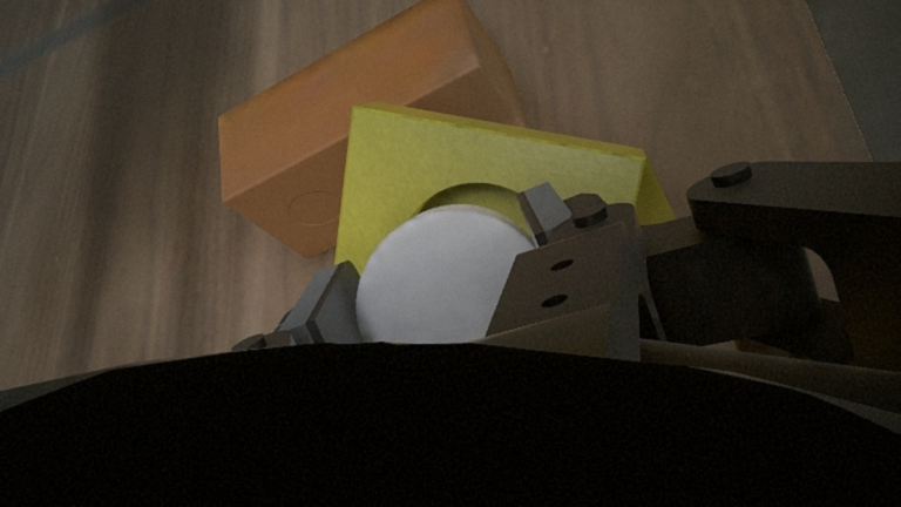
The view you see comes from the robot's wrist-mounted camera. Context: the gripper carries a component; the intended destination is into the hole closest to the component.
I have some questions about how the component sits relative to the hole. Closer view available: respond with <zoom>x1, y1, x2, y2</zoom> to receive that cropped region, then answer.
<zoom>250, 40, 650, 440</zoom>
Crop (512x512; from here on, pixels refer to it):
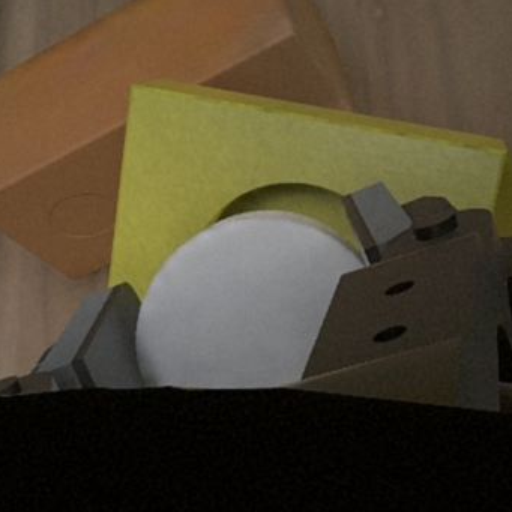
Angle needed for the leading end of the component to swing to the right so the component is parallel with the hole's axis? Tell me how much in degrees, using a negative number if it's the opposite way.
8
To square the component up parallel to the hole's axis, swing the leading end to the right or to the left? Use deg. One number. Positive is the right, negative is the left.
8
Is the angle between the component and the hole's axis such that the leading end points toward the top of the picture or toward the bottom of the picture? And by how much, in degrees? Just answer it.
8° down
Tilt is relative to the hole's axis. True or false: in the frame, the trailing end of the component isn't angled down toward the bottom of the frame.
True
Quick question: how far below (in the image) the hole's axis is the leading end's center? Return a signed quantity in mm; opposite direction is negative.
-4
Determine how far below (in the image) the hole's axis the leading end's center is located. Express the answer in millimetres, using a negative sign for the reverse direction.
-4
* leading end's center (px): [269, 324]
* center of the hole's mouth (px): [293, 290]
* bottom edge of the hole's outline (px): [292, 392]
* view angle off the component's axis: 10°
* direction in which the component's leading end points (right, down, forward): [0.07, -0.11, 0.99]
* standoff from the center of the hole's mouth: 36 mm
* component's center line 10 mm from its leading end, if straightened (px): [256, 344]
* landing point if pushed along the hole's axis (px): [305, 271]
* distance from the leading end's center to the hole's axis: 5 mm
